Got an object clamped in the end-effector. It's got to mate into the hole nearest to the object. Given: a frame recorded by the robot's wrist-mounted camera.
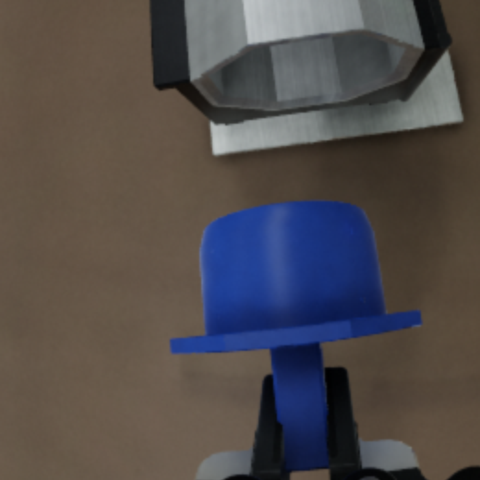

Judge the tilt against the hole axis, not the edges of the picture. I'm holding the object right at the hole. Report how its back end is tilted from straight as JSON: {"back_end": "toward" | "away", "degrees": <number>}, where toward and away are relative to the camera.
{"back_end": "toward", "degrees": 15}

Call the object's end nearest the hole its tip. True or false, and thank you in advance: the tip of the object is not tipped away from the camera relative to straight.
False

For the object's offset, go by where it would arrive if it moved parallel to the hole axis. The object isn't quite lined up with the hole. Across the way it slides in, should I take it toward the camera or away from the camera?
toward

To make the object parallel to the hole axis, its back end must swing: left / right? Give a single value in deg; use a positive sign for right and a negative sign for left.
0

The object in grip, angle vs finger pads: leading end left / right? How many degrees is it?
3 degrees left

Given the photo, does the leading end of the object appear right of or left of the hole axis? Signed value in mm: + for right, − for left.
-11.9

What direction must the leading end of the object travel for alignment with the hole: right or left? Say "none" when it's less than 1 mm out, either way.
Right

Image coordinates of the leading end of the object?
(284, 226)

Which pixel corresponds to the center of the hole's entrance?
(309, 79)

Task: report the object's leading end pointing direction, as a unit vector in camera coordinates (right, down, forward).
[-0.10, -0.91, 0.39]

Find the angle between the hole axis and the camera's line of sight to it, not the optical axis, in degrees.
73

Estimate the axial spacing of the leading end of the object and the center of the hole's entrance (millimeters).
37.4

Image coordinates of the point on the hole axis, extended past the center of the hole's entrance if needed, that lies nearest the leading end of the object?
(329, 221)

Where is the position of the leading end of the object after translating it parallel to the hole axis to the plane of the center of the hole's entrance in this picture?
(268, 97)
